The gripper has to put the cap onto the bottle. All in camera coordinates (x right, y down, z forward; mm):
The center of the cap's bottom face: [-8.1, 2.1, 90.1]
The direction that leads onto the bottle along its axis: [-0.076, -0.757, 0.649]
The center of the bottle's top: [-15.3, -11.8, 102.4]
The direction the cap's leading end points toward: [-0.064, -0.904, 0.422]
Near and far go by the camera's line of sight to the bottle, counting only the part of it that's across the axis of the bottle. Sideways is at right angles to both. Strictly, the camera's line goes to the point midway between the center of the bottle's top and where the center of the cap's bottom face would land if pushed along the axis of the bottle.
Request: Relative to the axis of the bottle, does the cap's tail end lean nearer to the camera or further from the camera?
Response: further
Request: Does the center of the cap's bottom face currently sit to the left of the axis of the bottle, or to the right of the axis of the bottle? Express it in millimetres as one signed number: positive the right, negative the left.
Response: 5.7
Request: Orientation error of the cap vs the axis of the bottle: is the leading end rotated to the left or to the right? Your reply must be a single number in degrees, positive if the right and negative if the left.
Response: -1
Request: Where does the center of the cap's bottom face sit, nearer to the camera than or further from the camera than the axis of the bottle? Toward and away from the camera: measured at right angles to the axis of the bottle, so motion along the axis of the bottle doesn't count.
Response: nearer
